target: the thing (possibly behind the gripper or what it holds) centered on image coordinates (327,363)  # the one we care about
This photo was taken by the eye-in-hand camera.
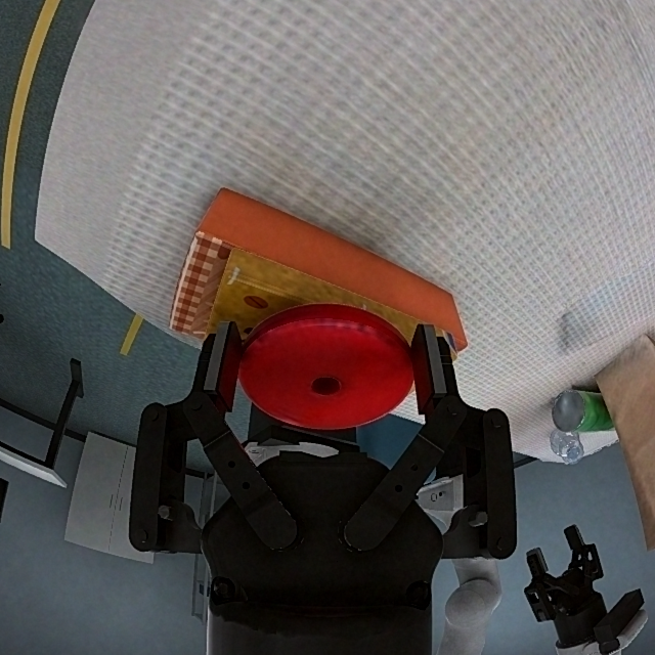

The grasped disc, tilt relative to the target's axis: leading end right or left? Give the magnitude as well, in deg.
1° right

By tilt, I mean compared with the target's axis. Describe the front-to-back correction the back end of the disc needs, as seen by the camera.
Leaning away from the camera

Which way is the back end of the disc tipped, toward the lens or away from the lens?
Toward the lens

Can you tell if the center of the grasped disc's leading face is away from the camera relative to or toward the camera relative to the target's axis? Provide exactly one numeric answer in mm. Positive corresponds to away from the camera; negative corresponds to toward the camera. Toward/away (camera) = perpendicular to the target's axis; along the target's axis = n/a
-18

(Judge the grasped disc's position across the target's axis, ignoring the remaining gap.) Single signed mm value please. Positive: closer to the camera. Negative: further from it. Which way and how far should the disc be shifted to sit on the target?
-18

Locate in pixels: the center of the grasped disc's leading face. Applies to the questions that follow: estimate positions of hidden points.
x=326, y=367

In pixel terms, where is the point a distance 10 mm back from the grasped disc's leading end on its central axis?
x=325, y=382

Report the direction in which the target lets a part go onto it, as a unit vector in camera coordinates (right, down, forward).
[0.00, -0.78, 0.63]

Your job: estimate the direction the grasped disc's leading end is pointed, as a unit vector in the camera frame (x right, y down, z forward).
[0.01, -0.67, 0.74]

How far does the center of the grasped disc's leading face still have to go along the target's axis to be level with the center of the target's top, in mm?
14 mm

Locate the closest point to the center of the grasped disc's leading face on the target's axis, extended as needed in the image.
x=327, y=384

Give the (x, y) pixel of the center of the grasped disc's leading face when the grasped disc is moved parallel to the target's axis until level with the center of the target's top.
x=326, y=346
